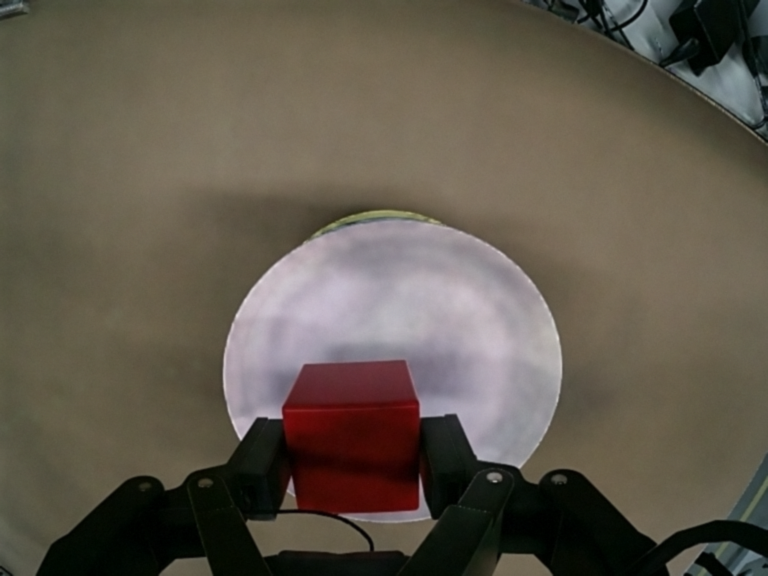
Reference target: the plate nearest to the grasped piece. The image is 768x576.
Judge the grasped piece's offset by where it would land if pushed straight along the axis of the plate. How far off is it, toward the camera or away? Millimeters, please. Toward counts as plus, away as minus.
+3.8 mm
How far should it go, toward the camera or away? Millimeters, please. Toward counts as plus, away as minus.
-3.8 mm
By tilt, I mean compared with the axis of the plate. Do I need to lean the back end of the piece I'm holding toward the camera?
No.
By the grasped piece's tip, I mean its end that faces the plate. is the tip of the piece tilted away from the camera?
yes
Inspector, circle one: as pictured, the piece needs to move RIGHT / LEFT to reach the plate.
Right
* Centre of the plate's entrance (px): [394, 399]
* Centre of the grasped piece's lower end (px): [357, 409]
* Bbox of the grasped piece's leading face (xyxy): [302, 358, 408, 453]
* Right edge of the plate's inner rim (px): [555, 387]
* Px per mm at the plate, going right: 1.9
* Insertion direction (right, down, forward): [-0.03, -0.24, 0.97]
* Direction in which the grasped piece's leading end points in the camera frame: [-0.04, -0.13, 0.99]
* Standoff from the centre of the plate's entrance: 1.58 cm
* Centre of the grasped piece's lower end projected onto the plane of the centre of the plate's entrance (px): [358, 393]
